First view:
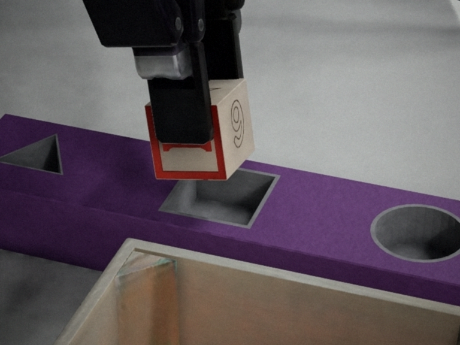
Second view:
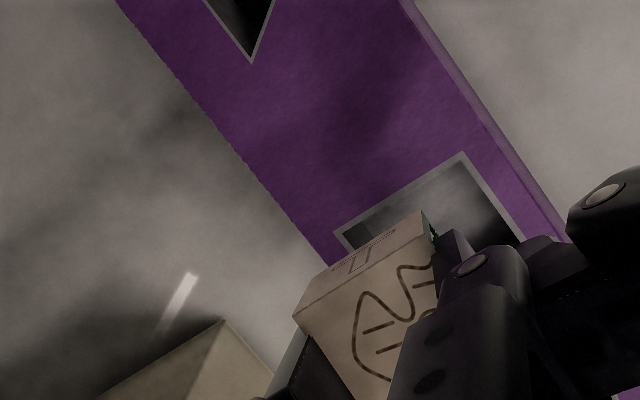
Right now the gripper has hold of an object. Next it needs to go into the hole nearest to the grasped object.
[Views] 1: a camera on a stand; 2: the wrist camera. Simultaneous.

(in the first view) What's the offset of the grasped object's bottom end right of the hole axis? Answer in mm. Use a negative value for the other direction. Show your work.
Leading end at (206, 164), hole at (220, 192)
Gap along the axis ≈ 18.0 mm
Pushed straight in, it lands at (206, 203)
Its miss has a component of 13.9 px left
Scale that way ≈ 2.56 px/mm
Offset = 13.9 / 2.56 = 5.4 mm
Answer: -5.4
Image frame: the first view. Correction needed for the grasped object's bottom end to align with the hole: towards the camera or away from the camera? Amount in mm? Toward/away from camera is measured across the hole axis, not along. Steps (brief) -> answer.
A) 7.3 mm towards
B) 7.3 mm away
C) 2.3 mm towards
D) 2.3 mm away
The first view: leading end at (206, 164), hole at (220, 192)
The second view: leading end at (400, 295), hole at (438, 249)
Let g be the gap along the axis, d the offset away from the first view's camera, and s the offset to the right in the first view
s ≈ -5.4 mm
In the first view it looks 10.7 mm out along the axis: 0.82 g + 0.57 d = 10.7
In the second view it looks 10.4 mm out along the axis: 0.45 g - 0.71 d + 0.54 s = 10.4
Solving: g = 18.1 mm, d = -7.3 mm
Answer: B
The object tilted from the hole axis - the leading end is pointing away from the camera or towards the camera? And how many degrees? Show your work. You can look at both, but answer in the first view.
If it were straight, the object would be seen about 57° from end-on
It's seen about 69° from end-on
Its tail end leans 69 - 57 = 12° away from the camera, so its leading end points towards the camera
Answer: 12 deg towards
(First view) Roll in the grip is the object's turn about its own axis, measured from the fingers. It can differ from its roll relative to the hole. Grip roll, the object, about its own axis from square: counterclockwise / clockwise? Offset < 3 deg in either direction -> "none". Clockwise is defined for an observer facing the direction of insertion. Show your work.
Across its leading end, its midline runs from (171, 164) to (241, 165)
Square in the fingers, that would run from (171, 164) to (241, 164)
So it's rolled about 1° clockwise
Answer: none
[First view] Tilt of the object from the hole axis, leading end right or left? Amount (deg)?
7 deg right
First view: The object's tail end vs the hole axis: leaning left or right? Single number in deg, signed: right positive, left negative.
-7
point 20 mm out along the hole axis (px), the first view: (220, 149)
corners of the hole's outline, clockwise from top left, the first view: (195, 161), (275, 176), (246, 225), (163, 208)
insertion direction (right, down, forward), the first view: [0.00, 0.83, 0.55]
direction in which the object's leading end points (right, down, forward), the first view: [0.13, 0.92, 0.36]
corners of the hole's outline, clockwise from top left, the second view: (341, 233), (461, 158), (537, 266), (417, 330)
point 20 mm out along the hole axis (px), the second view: (439, 290)
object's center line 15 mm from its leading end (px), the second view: (399, 315)
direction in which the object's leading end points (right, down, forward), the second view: [0.14, -0.15, 0.98]
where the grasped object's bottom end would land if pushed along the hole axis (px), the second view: (403, 258)
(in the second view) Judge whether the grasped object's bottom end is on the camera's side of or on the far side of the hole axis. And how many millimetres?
3.0 mm to the far side
